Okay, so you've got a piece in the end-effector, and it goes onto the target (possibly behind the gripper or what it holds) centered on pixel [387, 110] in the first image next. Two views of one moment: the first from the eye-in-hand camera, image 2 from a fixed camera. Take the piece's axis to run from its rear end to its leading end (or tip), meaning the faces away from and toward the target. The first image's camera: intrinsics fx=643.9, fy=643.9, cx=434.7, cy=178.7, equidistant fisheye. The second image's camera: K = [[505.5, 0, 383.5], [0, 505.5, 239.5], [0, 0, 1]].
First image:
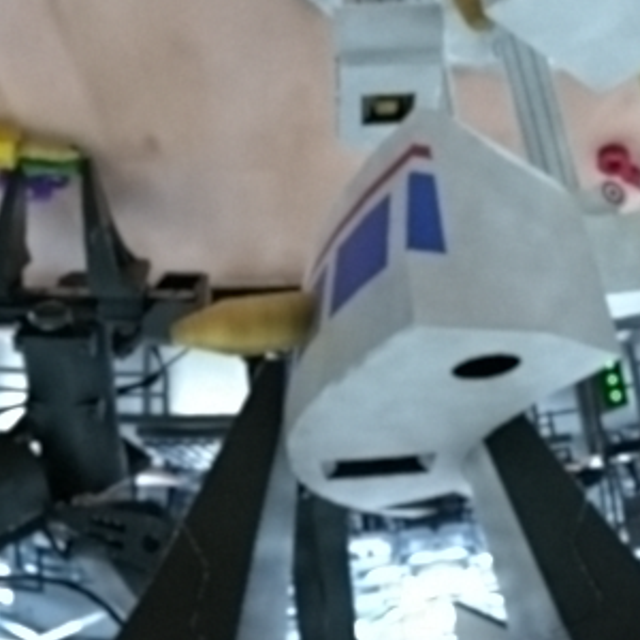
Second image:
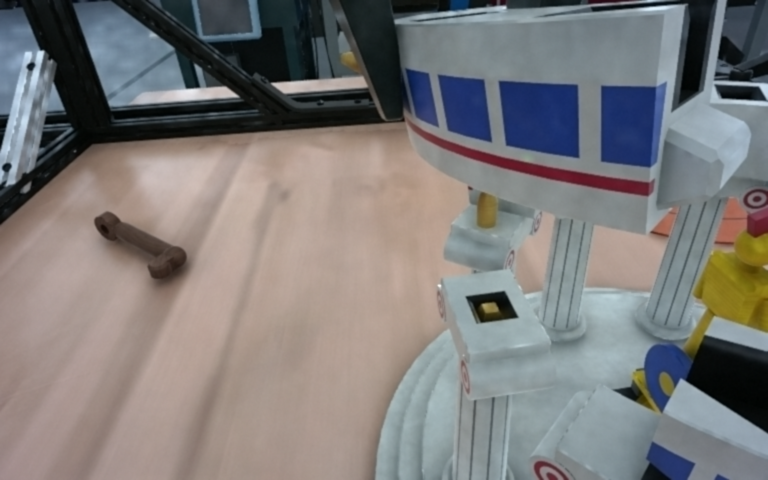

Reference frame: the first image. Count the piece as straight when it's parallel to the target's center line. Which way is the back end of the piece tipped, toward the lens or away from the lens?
Toward the lens
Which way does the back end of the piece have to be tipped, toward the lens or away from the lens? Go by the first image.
Away from the lens
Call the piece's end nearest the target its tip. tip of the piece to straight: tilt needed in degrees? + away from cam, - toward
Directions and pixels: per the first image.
-9°
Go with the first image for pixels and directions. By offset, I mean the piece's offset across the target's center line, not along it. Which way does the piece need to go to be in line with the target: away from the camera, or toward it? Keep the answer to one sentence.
It needs to go away from the camera.
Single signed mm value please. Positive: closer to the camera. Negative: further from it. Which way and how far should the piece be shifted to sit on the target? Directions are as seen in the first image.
-1.9
